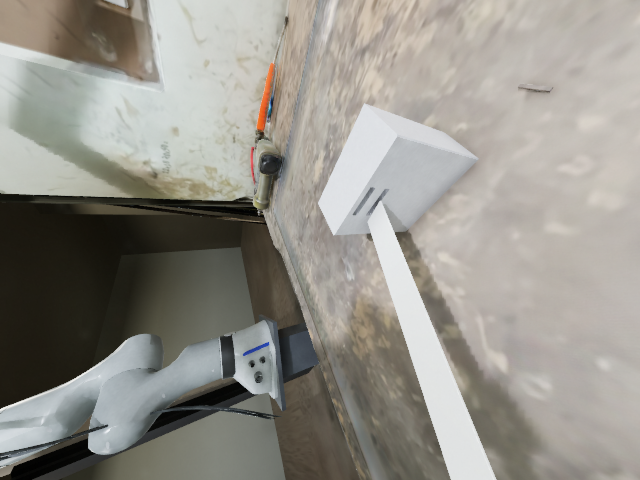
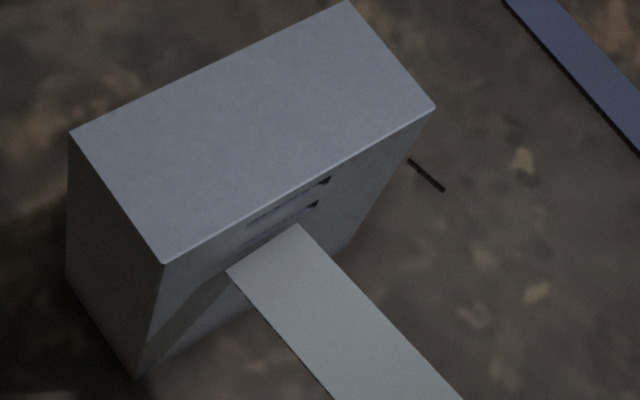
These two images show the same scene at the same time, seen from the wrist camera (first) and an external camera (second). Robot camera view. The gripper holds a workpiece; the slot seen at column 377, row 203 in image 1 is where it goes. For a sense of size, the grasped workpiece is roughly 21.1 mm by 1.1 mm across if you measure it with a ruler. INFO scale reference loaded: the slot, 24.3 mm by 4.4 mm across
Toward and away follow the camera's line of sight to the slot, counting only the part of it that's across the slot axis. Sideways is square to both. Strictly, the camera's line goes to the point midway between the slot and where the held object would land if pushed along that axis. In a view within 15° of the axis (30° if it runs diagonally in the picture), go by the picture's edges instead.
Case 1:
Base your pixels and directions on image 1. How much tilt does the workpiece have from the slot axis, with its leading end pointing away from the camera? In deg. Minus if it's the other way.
12
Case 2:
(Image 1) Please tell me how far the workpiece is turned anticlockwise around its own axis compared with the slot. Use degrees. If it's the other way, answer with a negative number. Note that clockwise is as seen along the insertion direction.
8
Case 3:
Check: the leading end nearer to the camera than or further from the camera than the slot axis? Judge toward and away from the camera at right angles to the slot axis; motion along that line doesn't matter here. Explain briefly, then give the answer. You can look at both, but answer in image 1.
Image 1: leading end at [373, 211], slot at [377, 203]
Image 2: leading end at [261, 247], slot at [277, 226]
Let g be the gap along the axis, d the offset away from image 1's camera, and s the offset to the right in image 1
s ≈ -5.0 mm
In image 1 it looks 3.9 mm out along the axis: 0.84 g + 0.54 d + 0.01 s = 3.9
In image 2 it looks -5.9 mm across the axis (right is positive): -0.85 d + 0.52 s = -5.9
Solving: g = 2.2 mm, d = 3.9 mm
Final answer: Further
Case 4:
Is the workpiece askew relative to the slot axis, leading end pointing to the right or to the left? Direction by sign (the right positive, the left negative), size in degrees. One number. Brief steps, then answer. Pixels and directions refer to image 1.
Leading end at [373, 211]
50 mm back along its center line: [397, 275]
If it were straight, that would be at [415, 273]
The difference has a component of 15.3 px to the left
At about 1.85 px/mm, that's 15.3 / 1.85 = 8.3 mm
Its rear end leans asin(8.3 / 50) = 10° that way, so its leading end points to the right
Final answer: 10
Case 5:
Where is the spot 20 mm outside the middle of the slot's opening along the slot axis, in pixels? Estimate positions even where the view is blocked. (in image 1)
[392, 224]
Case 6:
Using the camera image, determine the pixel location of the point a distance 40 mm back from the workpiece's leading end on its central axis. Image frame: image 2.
[372, 370]
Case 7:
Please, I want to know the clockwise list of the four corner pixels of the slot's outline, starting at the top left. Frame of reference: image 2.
[237, 247], [319, 198], [315, 206], [234, 255]
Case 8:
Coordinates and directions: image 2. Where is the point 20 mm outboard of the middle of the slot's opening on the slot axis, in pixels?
[328, 293]
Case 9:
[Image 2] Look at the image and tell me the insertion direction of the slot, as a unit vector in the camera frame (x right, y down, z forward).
[-0.59, -0.77, 0.24]
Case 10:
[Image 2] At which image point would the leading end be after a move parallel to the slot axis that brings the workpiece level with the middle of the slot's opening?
[255, 239]
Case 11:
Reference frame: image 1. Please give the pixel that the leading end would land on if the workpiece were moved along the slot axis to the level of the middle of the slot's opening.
[372, 209]
